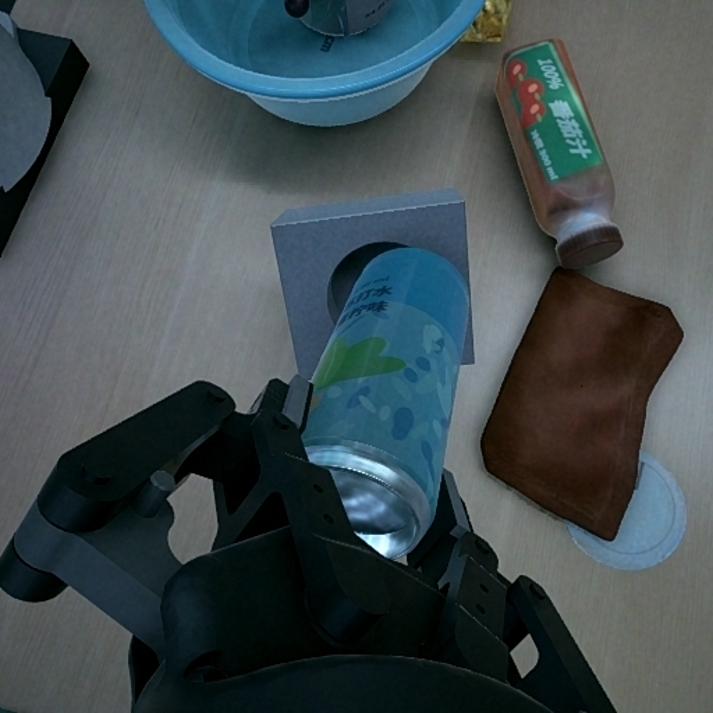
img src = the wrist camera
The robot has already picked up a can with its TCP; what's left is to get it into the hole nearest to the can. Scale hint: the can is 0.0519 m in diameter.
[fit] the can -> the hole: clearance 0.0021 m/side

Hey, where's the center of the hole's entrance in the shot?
[384, 299]
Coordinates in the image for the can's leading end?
[412, 297]
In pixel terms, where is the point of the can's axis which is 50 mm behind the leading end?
[390, 367]
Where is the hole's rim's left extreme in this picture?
[326, 301]
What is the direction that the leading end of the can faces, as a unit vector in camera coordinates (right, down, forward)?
[0.24, -0.62, 0.75]
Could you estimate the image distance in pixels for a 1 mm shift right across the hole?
2.1
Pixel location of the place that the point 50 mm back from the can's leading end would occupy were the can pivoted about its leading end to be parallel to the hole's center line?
[416, 338]
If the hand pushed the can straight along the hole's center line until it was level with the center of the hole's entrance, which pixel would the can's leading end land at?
[411, 288]
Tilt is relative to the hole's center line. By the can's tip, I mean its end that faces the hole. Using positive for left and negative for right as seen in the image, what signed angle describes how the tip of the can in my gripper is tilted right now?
-11°
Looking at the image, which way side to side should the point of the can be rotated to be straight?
Left
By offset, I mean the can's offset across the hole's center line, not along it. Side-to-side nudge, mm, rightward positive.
-13 mm
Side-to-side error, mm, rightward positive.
13 mm
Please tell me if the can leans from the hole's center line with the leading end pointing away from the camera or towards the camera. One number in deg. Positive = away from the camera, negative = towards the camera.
-16
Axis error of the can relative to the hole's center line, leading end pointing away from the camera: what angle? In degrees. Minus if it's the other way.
-16
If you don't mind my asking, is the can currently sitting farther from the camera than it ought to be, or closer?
closer
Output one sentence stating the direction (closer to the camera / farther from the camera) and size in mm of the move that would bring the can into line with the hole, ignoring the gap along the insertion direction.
Move it 5 mm farther from the camera.
